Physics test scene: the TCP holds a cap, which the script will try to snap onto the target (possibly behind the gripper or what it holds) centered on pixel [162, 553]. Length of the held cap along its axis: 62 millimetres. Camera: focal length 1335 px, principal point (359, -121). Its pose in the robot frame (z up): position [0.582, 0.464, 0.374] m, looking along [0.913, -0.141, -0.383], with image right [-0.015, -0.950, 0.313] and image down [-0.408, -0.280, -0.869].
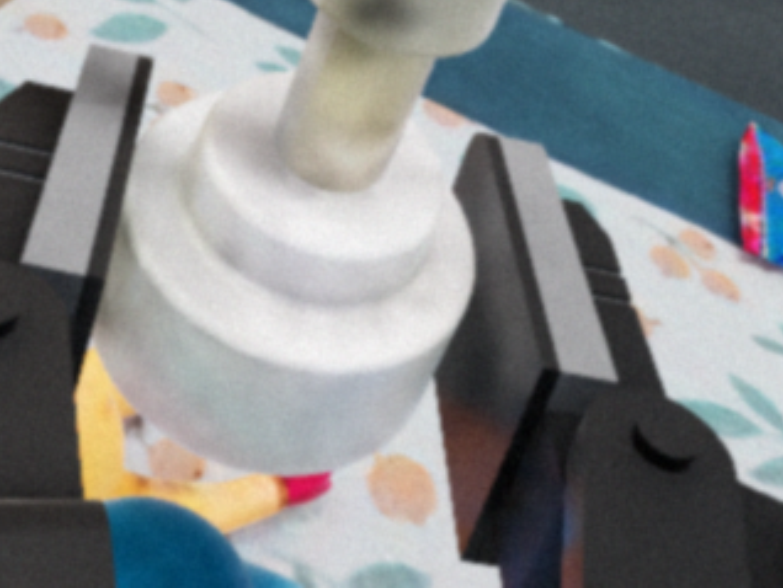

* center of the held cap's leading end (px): (260, 320)
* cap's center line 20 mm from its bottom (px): (316, 183)
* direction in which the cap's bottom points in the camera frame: [-0.31, 0.82, 0.49]
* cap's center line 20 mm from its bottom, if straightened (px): (318, 168)
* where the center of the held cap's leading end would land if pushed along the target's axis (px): (180, 528)
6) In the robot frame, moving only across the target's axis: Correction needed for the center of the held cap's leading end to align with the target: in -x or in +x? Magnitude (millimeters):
-x, 4 mm
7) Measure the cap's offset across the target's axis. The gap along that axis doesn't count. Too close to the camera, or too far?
Too far.
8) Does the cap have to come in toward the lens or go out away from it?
in
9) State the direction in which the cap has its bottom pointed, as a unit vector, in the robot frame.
[0.12, -0.01, -0.99]
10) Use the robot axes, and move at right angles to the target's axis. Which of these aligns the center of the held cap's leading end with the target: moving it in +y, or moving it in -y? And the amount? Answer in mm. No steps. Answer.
+y, 2 mm
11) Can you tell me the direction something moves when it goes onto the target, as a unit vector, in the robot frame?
[0.00, 0.00, -1.00]
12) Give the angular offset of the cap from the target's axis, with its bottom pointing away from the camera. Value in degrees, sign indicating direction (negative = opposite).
7
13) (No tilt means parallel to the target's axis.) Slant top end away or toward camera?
away
